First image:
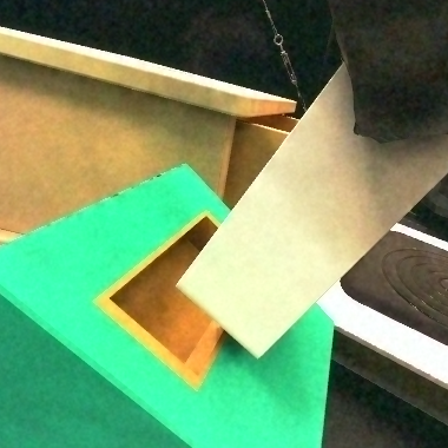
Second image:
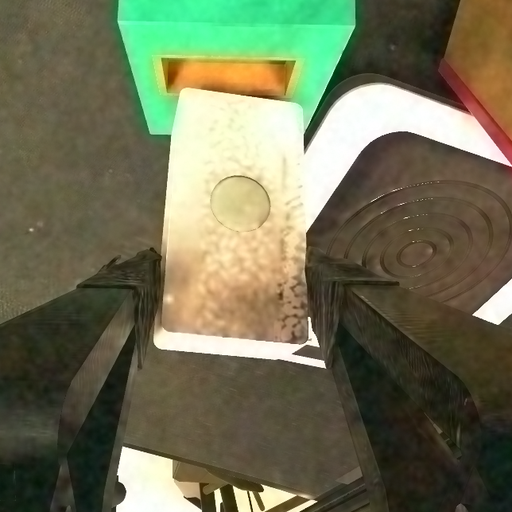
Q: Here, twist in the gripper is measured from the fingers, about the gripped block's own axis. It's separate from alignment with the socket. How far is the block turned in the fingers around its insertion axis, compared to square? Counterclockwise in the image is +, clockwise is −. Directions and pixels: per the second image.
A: -9°
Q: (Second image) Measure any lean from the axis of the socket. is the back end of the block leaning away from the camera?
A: no
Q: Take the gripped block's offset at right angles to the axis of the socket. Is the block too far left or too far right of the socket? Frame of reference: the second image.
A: right
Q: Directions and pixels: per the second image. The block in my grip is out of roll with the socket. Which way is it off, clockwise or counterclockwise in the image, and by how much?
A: Clockwise, by 10°.
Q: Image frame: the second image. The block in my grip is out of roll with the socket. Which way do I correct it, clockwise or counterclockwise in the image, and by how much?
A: Counterclockwise, by 10°.
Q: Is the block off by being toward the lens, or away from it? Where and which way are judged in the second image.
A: Away from the lens, 9 mm.
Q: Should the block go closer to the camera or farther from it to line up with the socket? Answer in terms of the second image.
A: Closer
